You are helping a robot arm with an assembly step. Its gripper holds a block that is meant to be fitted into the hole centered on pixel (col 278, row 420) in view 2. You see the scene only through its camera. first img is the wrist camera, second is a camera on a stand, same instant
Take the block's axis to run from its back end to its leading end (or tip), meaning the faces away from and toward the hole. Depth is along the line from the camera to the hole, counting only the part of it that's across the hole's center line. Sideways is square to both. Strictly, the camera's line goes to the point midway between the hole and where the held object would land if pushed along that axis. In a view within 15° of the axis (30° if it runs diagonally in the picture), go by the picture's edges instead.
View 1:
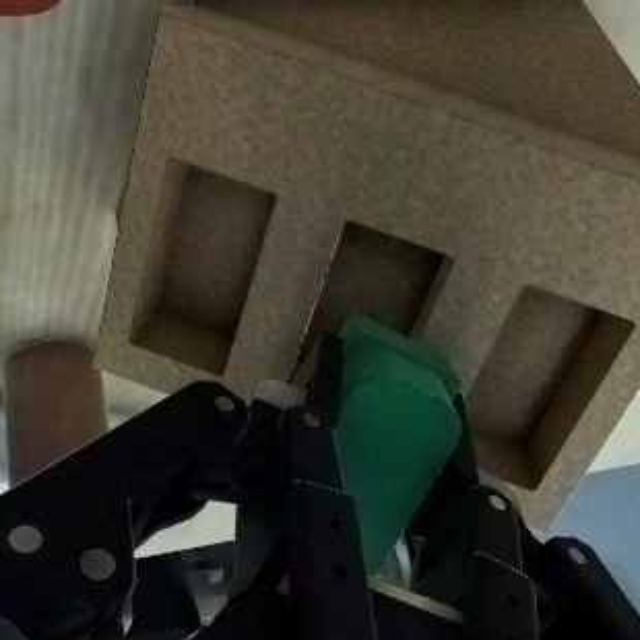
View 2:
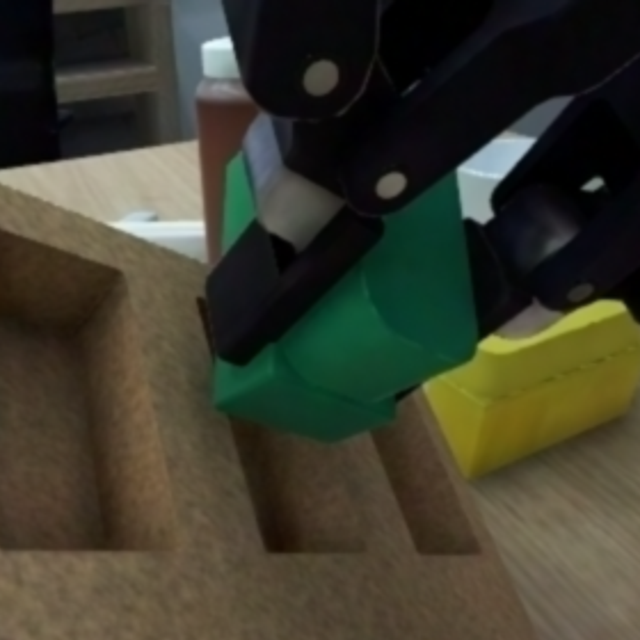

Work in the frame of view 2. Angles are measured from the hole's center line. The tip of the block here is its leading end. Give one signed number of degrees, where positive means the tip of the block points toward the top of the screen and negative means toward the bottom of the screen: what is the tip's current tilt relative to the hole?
6

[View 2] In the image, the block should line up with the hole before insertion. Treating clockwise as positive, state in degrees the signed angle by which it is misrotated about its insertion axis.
+9°

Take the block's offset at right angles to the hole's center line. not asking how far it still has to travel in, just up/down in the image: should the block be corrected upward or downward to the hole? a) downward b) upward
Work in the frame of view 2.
a

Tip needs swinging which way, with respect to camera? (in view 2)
Toward the camera.
